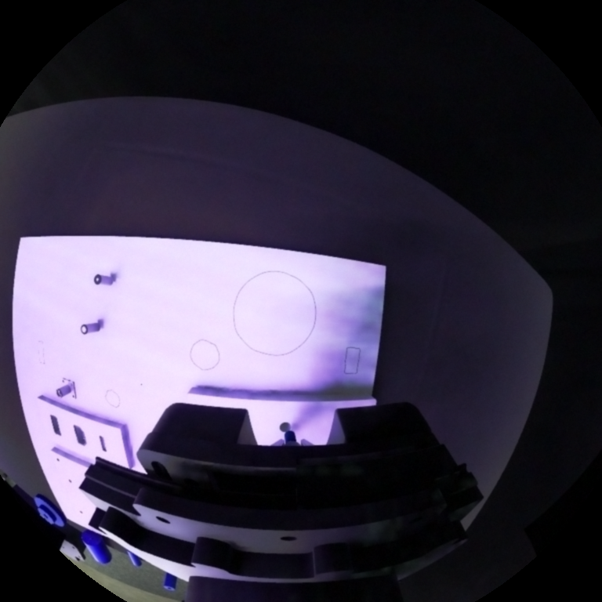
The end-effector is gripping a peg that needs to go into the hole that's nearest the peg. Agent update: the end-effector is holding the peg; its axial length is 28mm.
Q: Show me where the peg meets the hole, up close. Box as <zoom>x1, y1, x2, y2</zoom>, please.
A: <zoom>240, 390, 340, 490</zoom>
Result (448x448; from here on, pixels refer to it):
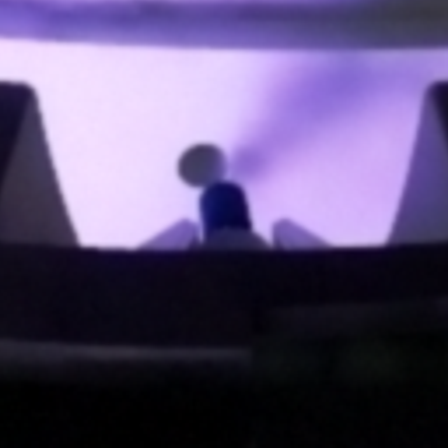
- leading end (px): (222, 199)
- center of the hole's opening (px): (203, 166)
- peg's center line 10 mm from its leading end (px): (227, 228)
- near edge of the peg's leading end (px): (216, 180)
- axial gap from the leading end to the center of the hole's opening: 7 mm
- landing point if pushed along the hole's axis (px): (215, 179)
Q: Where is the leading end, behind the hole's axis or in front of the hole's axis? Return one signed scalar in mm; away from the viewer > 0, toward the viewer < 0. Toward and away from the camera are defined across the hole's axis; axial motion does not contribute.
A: 3
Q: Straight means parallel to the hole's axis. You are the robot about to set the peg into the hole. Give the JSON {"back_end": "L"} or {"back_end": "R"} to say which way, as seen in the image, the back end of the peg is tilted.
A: {"back_end": "L"}
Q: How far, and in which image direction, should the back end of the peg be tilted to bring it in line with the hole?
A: 3.9° to the right
